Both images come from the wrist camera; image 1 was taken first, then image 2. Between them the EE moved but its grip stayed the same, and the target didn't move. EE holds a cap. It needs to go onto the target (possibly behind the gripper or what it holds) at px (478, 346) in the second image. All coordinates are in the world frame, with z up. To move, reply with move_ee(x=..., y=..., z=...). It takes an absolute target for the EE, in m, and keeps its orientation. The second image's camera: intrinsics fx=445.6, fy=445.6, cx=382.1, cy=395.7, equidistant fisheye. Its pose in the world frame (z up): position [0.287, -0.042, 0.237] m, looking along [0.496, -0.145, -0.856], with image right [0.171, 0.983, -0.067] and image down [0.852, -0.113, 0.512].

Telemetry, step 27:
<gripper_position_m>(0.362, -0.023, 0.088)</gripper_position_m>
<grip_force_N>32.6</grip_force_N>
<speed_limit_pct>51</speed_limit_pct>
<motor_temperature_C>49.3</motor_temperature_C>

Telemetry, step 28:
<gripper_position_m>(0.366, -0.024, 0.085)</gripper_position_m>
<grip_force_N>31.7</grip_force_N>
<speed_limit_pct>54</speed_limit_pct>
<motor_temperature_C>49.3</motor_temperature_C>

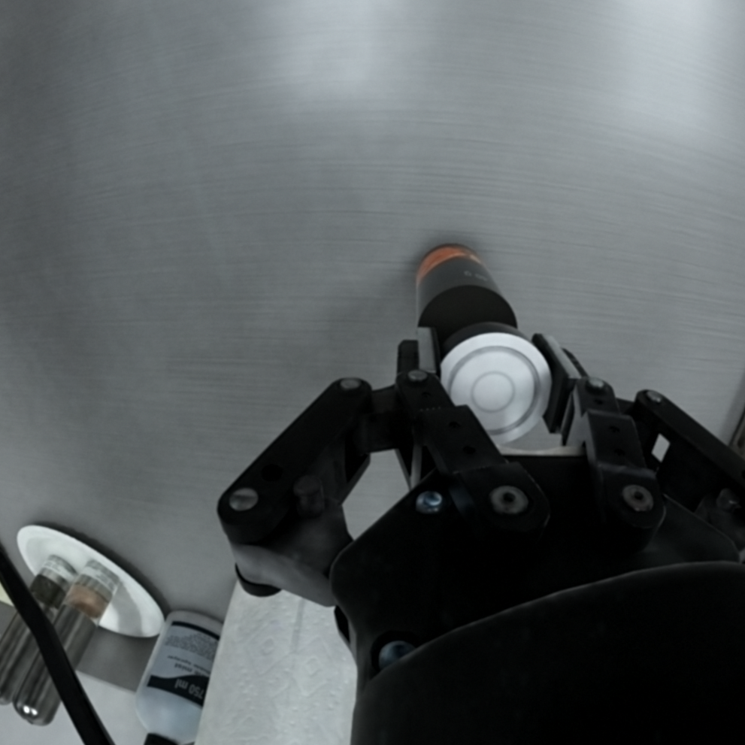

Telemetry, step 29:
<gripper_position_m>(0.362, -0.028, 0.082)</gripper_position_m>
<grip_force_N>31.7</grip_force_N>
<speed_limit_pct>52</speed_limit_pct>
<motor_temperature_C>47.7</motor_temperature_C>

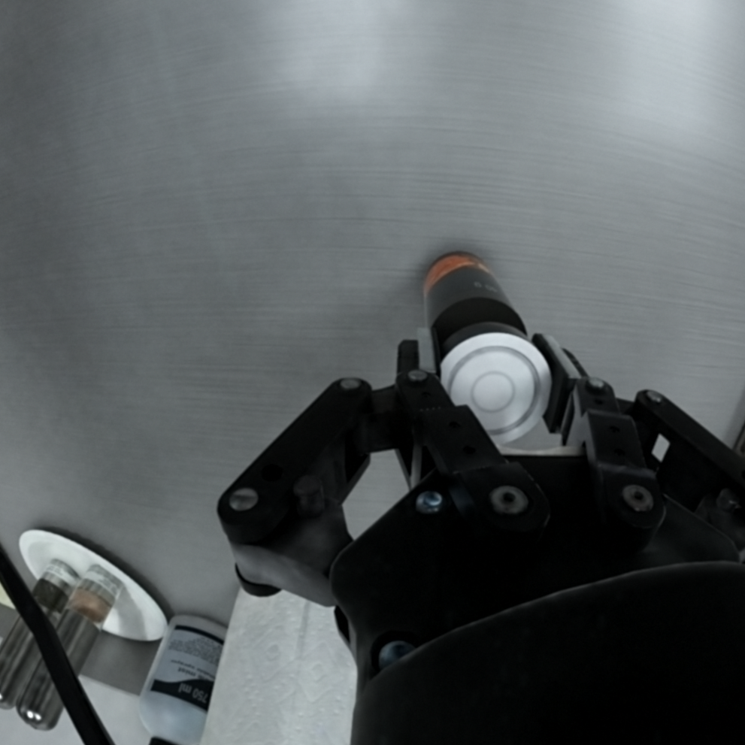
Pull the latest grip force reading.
31.7 N
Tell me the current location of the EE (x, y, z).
(0.362, -0.028, 0.082)
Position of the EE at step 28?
(0.366, -0.024, 0.085)
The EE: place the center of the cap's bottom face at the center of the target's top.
move_ee(x=0.359, y=-0.028, z=0.061)
